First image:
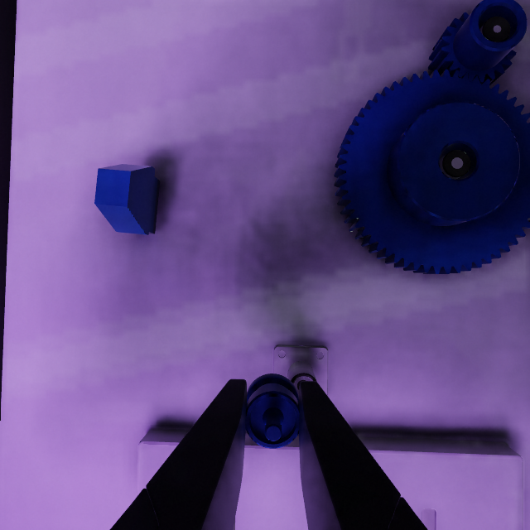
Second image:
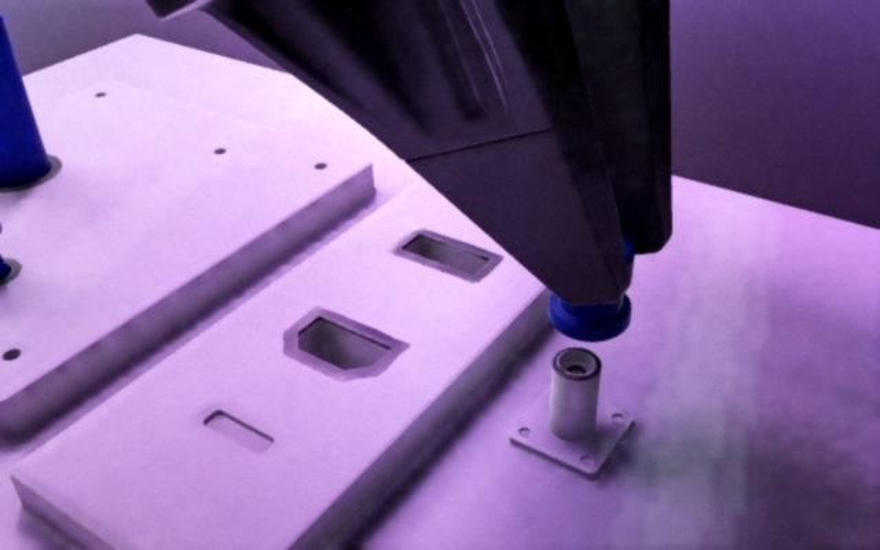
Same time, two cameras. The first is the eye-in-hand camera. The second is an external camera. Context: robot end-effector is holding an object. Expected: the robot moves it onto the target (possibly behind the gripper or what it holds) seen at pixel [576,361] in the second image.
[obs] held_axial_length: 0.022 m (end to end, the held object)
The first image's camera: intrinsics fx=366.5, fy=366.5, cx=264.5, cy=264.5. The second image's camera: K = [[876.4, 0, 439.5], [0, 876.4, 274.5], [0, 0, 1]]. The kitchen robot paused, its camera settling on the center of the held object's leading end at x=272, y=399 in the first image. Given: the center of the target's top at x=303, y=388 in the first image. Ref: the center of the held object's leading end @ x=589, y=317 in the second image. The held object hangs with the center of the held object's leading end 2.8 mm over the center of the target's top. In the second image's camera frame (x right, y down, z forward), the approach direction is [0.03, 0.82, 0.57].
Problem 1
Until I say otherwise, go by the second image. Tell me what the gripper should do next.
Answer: Shift the object 1.5 mm to the left and 9.0 mm toward the viewer. Then slide it straight on.
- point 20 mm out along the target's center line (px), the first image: x=309, y=415
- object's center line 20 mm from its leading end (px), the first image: x=273, y=429
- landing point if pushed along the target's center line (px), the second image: x=588, y=330
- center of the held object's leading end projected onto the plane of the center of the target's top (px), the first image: x=272, y=395
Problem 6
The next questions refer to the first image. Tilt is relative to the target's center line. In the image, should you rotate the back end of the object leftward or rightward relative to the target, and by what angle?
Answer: Leftward, 2°
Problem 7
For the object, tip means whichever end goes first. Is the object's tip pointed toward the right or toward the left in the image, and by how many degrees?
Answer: Toward the left, 2°
